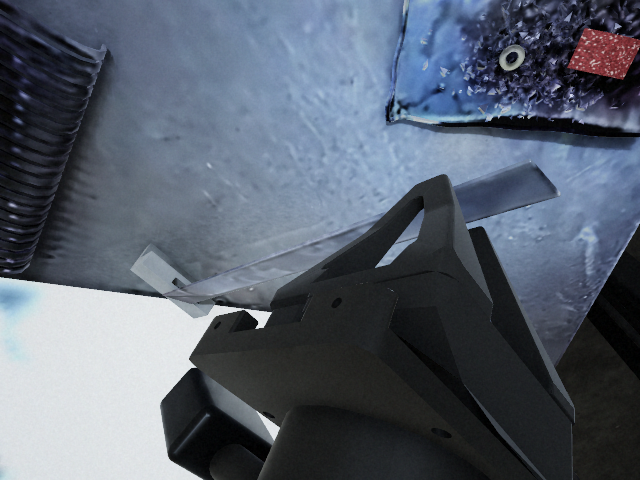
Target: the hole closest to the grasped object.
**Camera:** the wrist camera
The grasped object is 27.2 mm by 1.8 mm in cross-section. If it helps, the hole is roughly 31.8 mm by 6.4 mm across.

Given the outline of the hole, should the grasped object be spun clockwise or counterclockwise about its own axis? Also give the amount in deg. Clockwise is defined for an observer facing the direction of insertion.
clockwise, 21.6 degrees
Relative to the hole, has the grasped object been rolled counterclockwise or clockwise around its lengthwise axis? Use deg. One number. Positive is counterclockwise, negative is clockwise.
21.6
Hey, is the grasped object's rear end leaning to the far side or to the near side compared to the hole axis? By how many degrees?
far side, 0.8 degrees
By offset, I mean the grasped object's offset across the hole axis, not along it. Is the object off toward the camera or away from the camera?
toward the camera
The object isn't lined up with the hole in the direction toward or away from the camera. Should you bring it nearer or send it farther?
Farther
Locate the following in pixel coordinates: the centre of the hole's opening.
(187, 290)
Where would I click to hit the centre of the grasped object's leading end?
(177, 299)
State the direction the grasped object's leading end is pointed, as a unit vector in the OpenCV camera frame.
[-0.68, 0.24, 0.69]
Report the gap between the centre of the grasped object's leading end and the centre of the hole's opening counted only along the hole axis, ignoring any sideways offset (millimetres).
1.7 mm
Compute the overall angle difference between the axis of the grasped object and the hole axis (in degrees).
0.9 degrees
